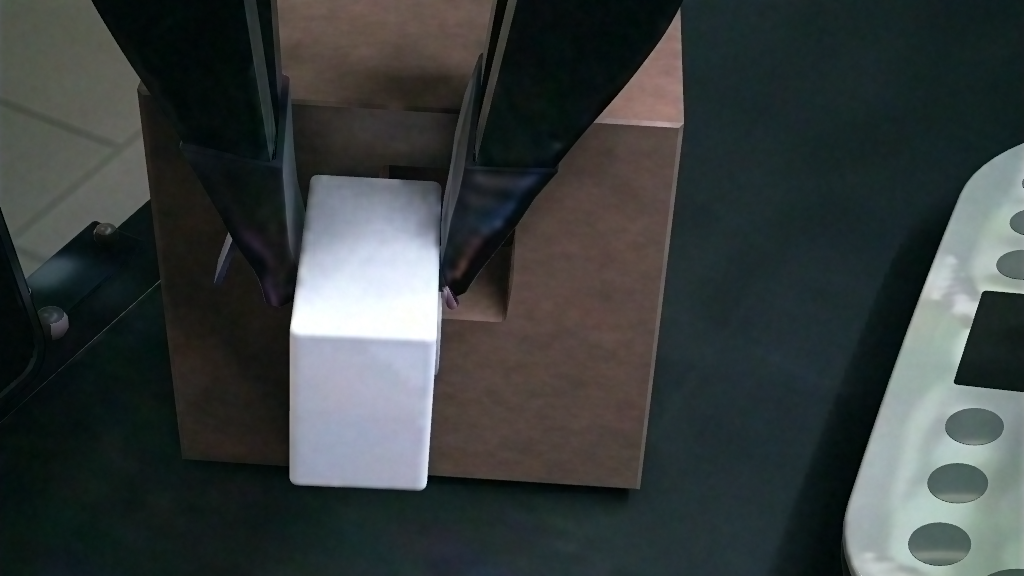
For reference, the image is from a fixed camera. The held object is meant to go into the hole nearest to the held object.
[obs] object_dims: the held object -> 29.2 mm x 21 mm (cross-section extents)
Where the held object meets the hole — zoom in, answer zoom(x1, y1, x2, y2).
zoom(170, 40, 650, 520)
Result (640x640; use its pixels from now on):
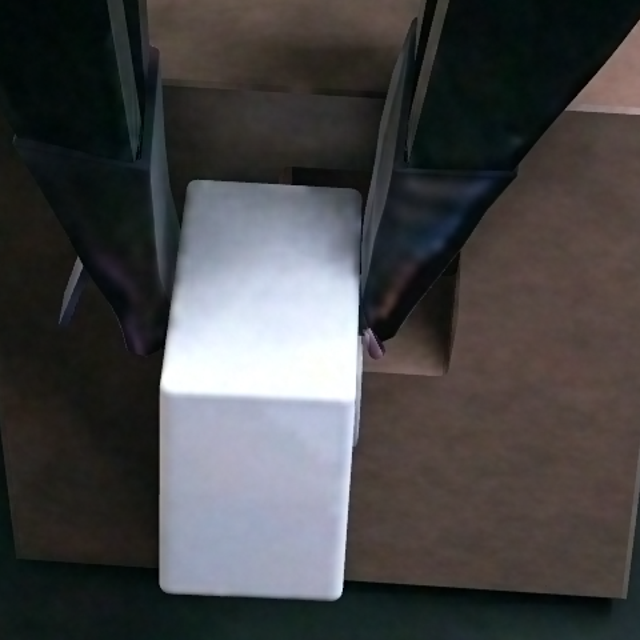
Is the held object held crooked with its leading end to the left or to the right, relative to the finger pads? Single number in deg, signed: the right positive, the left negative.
0
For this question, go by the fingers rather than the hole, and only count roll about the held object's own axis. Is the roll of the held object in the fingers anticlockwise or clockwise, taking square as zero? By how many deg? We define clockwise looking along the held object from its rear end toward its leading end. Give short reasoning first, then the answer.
Across its leading end, its midline runs from (186, 280) to (355, 289)
Square in the fingers, that would run from (186, 279) to (355, 290)
So it's rolled about 1° anticlockwise
=> Anticlockwise, 1°
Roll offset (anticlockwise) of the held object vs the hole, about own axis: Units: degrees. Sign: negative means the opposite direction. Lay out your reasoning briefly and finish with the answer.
Across its leading end, its midline runs from (186, 280) to (355, 289)
Matched to the hole, that would run from (186, 283) to (356, 287)
So it's rolled about 2° clockwise
=> -2
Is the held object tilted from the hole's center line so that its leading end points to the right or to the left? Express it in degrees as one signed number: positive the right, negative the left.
-4
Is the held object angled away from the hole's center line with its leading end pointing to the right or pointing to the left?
Left
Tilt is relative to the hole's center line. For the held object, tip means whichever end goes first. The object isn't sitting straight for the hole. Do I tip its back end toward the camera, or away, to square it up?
Away
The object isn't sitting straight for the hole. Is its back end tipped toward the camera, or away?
Toward
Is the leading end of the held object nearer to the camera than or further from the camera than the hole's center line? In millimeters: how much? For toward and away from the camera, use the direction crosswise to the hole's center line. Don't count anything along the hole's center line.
Nearer, 0.5 mm
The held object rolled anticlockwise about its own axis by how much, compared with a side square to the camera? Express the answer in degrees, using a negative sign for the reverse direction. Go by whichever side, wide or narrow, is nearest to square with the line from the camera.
+2
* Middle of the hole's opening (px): (366, 274)
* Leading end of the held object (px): (271, 285)
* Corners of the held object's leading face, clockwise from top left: (187, 174), (362, 184), (349, 388), (185, 379)
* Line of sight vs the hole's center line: 39°
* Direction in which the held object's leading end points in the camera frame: [-0.01, -0.61, 0.79]
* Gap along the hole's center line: 5.2 mm
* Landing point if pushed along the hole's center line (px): (276, 257)
